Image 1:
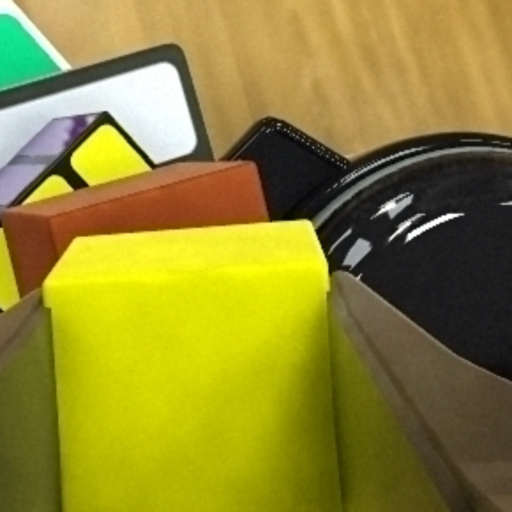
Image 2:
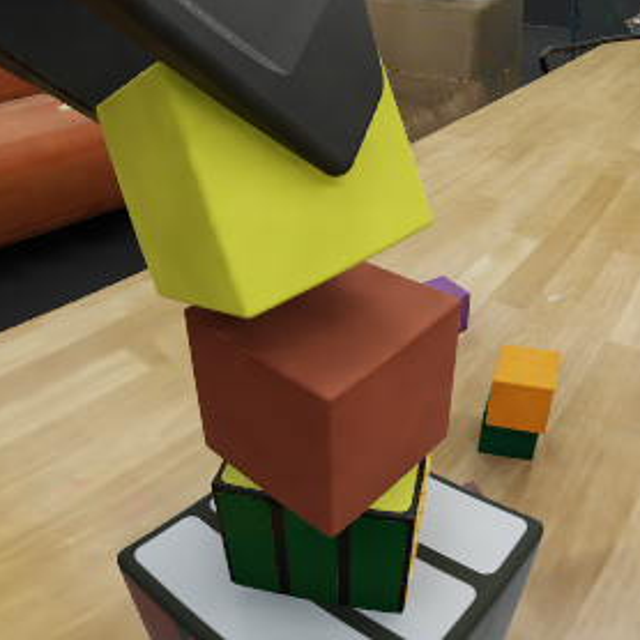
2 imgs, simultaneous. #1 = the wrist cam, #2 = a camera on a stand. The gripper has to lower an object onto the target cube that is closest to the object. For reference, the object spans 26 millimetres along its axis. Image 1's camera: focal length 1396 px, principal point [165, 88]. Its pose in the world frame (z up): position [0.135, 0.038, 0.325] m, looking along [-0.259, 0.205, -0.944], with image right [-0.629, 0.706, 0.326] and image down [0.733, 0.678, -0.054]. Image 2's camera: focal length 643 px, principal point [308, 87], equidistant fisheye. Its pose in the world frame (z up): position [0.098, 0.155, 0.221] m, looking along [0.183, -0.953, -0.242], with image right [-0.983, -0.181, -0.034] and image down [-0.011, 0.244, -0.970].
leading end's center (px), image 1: [201, 345]
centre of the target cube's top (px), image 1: [181, 298]
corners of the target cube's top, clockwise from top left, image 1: [45, 216], [257, 158], [309, 375], [101, 445]
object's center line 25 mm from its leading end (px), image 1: [195, 410]
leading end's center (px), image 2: [288, 265]
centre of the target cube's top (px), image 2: [323, 305]
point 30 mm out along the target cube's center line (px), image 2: [316, 72]
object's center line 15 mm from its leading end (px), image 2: [248, 146]
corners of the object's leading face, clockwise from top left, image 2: [157, 297], [314, 229], [436, 223], [247, 321]
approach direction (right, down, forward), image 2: [0.03, 0.97, 0.24]
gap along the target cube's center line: 0.0072 m
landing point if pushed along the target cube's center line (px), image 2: [291, 315]
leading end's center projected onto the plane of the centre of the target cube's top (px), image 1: [178, 337]
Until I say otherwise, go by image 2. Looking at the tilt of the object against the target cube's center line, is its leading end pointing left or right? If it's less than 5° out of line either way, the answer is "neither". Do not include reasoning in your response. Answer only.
right
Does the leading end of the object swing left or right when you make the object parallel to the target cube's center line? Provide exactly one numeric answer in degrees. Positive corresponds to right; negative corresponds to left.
-15.9
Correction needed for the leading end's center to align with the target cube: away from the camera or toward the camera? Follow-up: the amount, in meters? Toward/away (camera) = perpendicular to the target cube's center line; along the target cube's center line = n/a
away, 0.0019 m
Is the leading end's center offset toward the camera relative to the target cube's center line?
yes
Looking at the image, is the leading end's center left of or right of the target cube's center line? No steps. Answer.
left
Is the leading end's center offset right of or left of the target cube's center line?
left
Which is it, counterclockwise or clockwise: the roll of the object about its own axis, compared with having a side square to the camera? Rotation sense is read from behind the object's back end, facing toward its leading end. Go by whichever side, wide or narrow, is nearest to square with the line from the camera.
counterclockwise
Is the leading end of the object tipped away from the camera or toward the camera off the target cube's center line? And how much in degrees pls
toward, 16.1°
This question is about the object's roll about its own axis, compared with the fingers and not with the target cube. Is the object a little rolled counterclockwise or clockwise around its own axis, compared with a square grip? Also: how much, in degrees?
counterclockwise, 1.3°
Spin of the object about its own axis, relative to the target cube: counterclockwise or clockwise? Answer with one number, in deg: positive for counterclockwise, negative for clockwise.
-8.7
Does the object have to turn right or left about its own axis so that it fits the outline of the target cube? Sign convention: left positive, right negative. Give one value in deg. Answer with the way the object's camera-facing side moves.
-8.7
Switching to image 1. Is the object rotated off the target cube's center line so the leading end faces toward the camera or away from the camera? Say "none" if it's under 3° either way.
away
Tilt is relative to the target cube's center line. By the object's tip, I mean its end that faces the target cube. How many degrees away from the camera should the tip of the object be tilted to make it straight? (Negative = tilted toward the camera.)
-19.0°
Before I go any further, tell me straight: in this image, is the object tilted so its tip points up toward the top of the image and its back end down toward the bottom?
Yes
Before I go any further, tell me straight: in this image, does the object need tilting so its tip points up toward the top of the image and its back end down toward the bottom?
No
